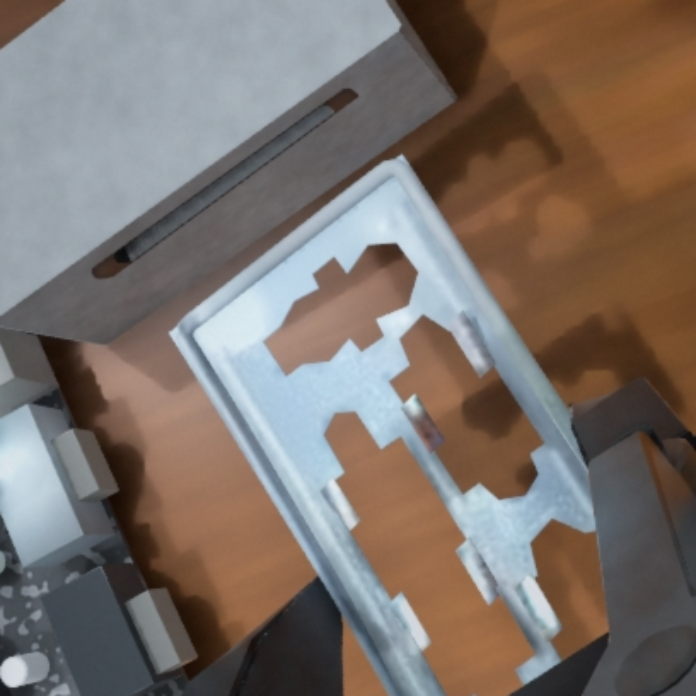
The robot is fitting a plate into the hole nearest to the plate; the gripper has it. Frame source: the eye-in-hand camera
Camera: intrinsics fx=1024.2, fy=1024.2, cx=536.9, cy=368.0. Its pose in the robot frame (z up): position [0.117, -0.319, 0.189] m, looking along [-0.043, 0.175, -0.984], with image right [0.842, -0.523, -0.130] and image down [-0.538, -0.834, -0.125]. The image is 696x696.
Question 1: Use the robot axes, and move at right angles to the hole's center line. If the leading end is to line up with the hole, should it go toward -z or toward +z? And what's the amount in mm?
-z, 23.6 mm
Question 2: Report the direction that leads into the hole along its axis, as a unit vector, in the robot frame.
[0.00, 1.00, 0.00]
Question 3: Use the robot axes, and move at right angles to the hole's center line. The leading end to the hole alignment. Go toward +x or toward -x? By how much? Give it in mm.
-x, 9.3 mm
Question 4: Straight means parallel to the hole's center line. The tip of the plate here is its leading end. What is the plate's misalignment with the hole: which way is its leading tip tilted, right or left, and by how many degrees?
Left, 2 degrees
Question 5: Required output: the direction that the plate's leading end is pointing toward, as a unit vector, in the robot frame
[-0.03, 1.00, 0.00]
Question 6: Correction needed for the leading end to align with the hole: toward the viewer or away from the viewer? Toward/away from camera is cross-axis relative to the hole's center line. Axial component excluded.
Away
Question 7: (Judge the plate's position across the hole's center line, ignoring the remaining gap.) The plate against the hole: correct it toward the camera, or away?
away
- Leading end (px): x=279, y=239
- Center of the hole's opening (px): x=220, y=185
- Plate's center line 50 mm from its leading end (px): x=437, y=488
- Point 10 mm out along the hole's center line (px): x=244, y=227
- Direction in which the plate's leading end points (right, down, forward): [-0.55, -0.82, 0.17]
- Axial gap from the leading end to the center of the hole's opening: 26.3 mm
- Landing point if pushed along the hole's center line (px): x=206, y=115
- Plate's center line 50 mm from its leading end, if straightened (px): x=429, y=493
